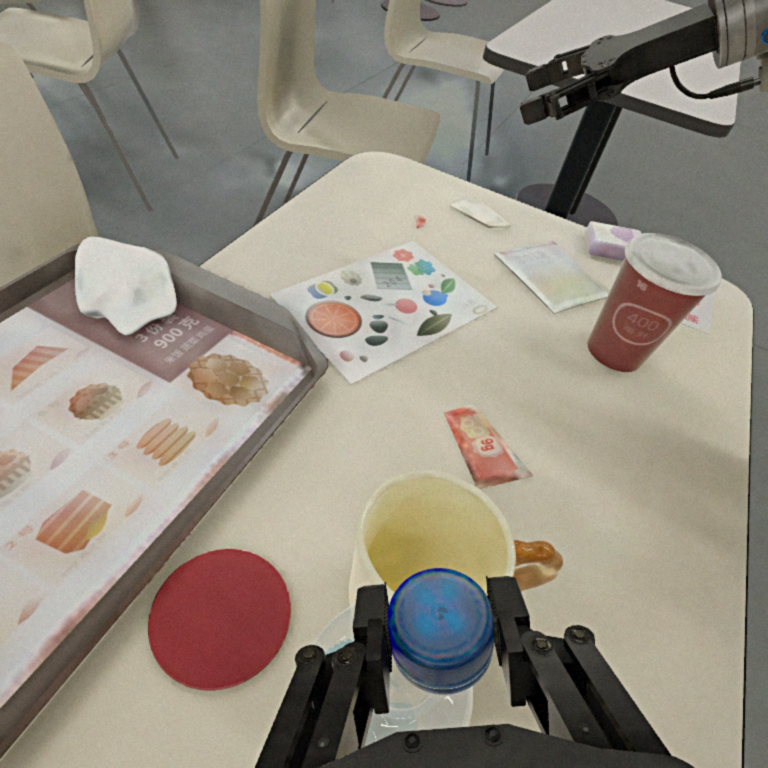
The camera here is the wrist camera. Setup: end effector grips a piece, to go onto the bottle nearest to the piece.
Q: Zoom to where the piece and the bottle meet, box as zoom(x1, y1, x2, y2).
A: zoom(310, 538, 540, 768)
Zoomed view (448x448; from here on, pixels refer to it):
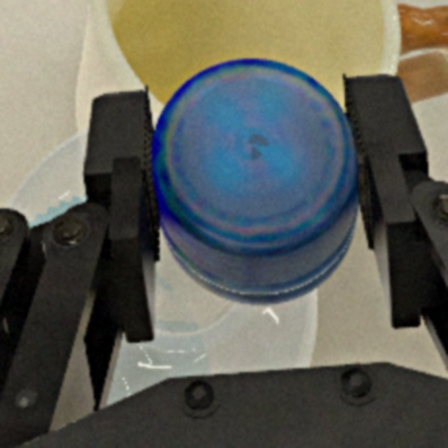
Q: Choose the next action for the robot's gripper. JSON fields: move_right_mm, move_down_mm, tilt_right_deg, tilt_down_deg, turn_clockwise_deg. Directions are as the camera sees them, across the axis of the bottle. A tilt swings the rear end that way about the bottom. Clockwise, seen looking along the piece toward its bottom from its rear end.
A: {"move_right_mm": -8.0, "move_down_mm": 0.0, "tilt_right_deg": 14, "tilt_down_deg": 10, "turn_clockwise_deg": 0}
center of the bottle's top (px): (194, 219)
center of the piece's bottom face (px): (256, 201)
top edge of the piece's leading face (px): (250, 110)
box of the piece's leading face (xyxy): [157, 110, 357, 306]
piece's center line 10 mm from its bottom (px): (254, 169)
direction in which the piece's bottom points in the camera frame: [0.10, 0.78, 0.62]
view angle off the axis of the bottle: 20 degrees
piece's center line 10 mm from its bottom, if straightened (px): (271, 180)
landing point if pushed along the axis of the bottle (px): (241, 221)
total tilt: 17 degrees
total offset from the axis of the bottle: 8 mm
